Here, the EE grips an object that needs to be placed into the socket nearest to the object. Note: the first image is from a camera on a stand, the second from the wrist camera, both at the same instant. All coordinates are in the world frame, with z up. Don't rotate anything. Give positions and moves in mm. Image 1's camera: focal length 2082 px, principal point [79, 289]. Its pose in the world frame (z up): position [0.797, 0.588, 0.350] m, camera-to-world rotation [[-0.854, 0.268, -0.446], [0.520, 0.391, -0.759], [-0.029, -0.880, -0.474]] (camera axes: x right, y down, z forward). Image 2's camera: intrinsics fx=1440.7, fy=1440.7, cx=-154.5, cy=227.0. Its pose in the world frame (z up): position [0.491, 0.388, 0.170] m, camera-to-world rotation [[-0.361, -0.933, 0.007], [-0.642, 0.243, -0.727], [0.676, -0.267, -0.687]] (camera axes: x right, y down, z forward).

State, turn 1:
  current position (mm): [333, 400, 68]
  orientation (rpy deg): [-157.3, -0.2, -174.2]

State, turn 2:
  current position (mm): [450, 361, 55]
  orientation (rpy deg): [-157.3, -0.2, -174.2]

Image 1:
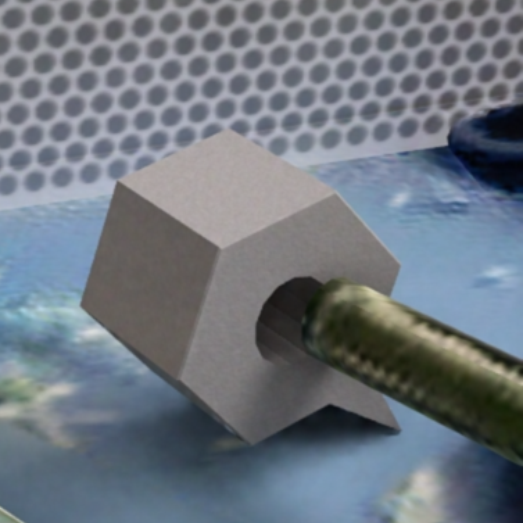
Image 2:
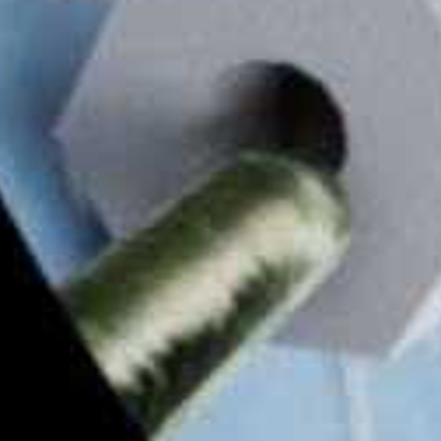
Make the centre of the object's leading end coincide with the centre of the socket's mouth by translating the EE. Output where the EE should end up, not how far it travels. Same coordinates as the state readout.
[462, 358, 57]
